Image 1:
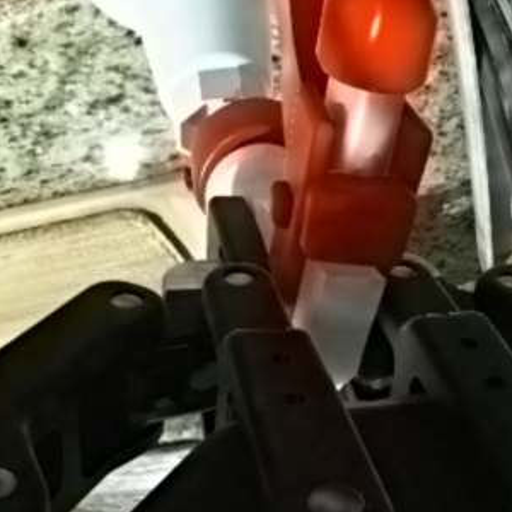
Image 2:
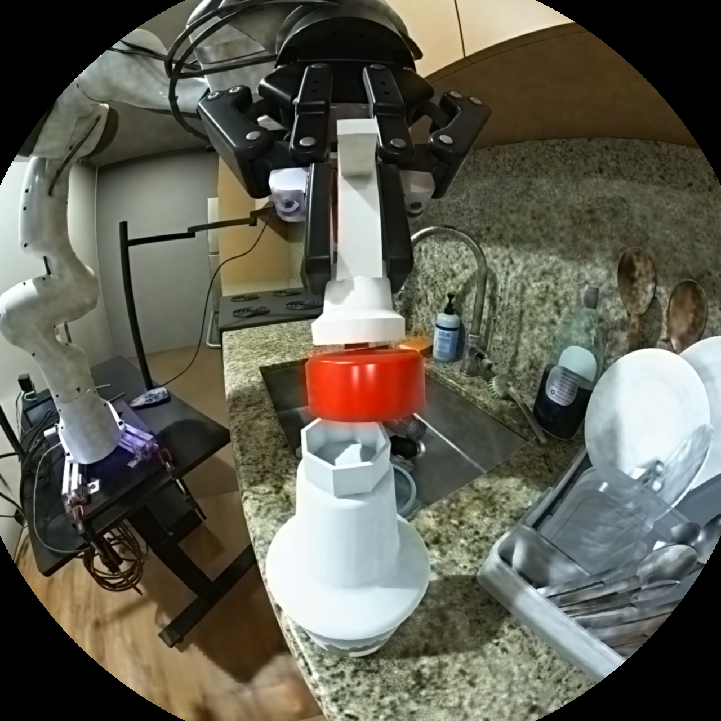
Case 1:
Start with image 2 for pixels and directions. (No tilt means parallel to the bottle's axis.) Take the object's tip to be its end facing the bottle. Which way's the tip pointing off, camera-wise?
Toward the camera.
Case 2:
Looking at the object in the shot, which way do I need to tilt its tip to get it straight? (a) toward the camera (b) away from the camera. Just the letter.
b
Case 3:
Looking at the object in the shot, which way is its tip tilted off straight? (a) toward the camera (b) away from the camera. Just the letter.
a
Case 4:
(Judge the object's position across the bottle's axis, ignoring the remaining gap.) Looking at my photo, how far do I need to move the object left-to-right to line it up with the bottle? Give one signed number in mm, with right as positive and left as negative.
-6.3 mm
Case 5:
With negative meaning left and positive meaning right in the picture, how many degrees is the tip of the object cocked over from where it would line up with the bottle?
4°
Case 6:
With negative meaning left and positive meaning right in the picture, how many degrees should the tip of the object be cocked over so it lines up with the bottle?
-4°
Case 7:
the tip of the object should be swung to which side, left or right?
left
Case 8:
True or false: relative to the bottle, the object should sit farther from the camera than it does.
False
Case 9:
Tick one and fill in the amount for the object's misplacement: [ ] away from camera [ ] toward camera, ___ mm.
Away from camera, 2.6 mm
